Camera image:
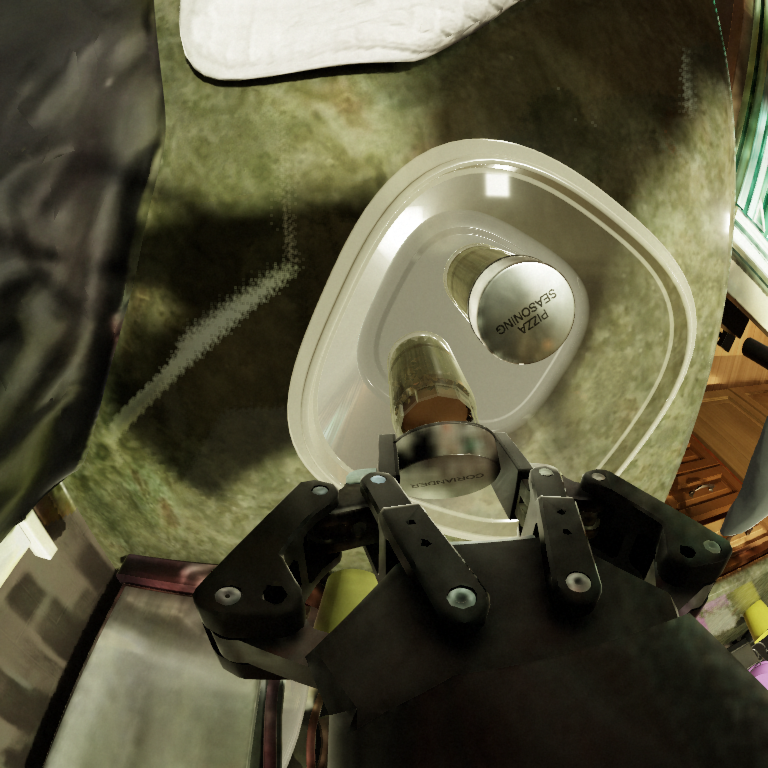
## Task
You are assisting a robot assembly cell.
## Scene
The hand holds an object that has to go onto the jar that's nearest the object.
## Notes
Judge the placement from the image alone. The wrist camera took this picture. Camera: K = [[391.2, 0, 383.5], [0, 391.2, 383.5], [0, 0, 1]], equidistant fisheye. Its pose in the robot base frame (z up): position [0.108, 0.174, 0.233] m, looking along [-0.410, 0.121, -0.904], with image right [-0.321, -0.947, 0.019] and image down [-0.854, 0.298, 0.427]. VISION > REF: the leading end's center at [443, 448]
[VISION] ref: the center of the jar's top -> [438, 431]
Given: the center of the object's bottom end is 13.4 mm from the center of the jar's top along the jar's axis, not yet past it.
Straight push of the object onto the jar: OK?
Not yet. Tilt the object's tail end 7° to the right and 26° nearer to the camera, pivoting on its leading end. Then slide it straight on.
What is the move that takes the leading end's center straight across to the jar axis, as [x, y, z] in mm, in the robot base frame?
[0.1, 0.0, 0.0]
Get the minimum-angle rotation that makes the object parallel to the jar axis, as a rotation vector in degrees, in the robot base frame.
[9, 25, 0]
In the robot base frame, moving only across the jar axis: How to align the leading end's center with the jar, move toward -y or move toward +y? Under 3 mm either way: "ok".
ok
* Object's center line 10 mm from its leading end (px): [445, 470]
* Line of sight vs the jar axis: 33°
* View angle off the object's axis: 62°
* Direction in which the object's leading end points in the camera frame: [-0.01, -0.79, 0.62]
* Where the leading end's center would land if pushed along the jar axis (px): [438, 431]
